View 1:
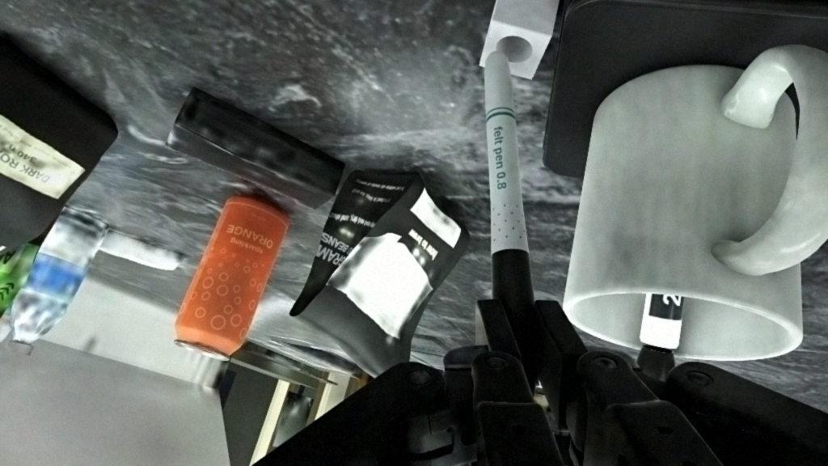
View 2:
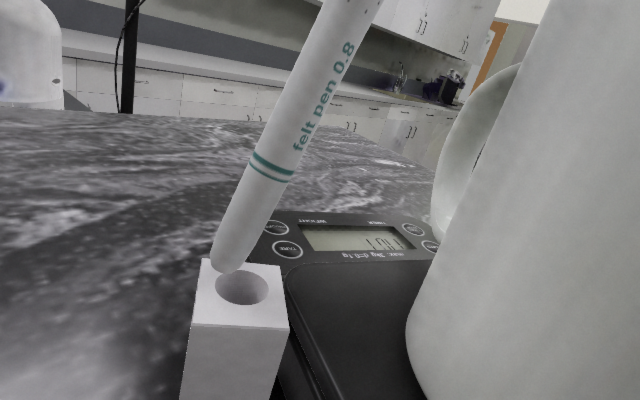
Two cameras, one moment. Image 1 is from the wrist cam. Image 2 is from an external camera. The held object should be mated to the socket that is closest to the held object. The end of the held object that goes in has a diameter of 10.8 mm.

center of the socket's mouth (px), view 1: (514, 49)
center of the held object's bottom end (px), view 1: (496, 55)
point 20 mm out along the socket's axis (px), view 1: (504, 89)
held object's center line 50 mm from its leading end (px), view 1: (504, 161)
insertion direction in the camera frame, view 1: [0.25, -0.90, 0.37]
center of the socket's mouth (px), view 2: (242, 286)
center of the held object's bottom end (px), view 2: (221, 268)
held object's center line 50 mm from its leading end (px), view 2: (307, 95)
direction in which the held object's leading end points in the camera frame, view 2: [-0.47, 0.85, 0.26]
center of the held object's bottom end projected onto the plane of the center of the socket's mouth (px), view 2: (218, 284)
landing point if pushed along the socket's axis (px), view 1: (498, 45)

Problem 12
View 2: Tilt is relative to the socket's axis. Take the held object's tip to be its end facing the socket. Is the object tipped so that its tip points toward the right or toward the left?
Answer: Its tip points toward the left.

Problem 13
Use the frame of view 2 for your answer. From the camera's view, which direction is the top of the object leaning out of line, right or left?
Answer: Right

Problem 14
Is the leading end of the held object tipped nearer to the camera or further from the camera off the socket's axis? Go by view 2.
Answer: nearer

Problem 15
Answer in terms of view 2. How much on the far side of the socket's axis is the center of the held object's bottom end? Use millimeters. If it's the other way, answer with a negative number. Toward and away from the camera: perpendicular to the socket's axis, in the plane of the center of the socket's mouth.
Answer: -0.6
